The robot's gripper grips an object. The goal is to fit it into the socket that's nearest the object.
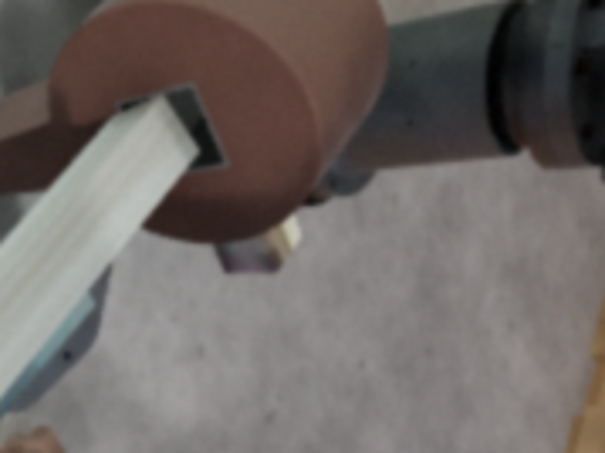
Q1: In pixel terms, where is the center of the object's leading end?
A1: [155, 133]
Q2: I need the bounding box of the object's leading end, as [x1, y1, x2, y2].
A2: [112, 93, 201, 170]
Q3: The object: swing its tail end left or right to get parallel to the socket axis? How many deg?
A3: 0°
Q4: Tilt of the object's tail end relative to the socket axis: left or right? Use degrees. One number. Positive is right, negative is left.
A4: 0
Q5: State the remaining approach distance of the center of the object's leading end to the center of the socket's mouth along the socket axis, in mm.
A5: 0.2 mm
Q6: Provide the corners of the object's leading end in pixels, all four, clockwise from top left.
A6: [112, 116], [162, 93], [201, 151], [149, 170]
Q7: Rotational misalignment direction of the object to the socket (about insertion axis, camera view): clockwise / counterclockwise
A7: counterclockwise
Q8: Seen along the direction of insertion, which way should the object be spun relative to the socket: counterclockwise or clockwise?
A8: It should be spun clockwise.
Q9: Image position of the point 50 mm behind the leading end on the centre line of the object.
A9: [50, 258]
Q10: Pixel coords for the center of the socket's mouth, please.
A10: [171, 133]
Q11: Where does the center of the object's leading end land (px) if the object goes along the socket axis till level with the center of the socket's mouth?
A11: [156, 132]
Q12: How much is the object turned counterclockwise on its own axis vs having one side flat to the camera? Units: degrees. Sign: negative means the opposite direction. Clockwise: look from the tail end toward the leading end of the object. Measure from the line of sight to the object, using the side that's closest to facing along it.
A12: -23
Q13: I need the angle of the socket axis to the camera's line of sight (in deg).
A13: 44°
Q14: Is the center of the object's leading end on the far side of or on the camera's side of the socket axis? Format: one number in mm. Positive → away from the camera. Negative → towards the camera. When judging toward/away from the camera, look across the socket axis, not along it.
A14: 2.5
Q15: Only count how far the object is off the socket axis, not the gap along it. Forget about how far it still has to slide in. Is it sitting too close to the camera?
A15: No
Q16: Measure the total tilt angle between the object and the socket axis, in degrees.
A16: 0°
